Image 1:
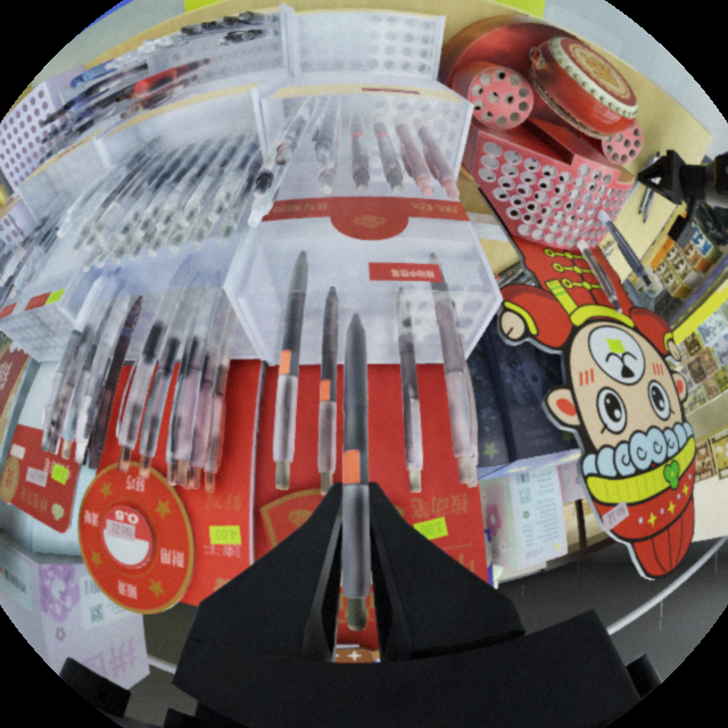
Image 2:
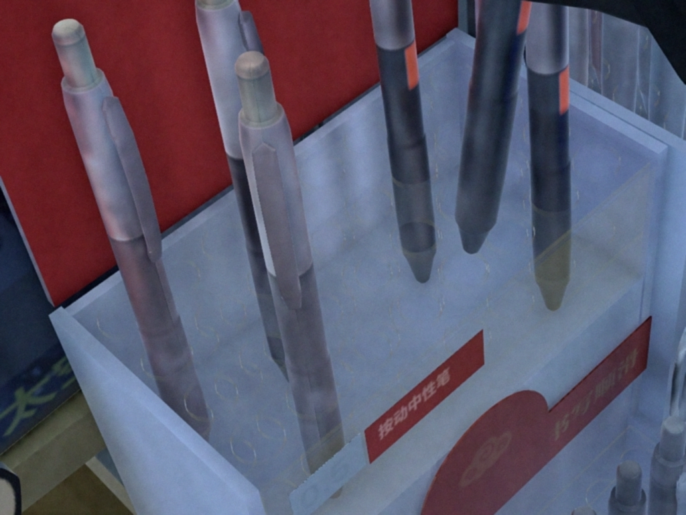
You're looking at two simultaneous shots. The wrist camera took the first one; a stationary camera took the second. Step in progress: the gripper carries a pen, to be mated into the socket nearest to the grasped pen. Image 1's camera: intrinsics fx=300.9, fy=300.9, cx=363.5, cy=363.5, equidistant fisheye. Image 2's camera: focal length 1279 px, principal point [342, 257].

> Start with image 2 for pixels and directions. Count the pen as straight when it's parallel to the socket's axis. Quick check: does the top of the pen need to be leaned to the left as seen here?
Yes.
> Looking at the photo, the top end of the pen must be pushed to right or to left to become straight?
left
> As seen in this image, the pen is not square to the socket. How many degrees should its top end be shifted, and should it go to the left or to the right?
6 degrees, to the left
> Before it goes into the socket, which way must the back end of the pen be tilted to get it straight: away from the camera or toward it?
The back end must be tilted 4° away from the camera.
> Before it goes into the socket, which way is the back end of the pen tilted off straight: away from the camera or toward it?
The back end is tilted 4° toward the camera.
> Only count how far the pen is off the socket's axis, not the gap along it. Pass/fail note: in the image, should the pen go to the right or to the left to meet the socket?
To the left
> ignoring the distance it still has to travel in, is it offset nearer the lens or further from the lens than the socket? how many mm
nearer the lens, 1.6 mm
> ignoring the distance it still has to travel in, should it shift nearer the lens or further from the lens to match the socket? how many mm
further from the lens, 1.6 mm
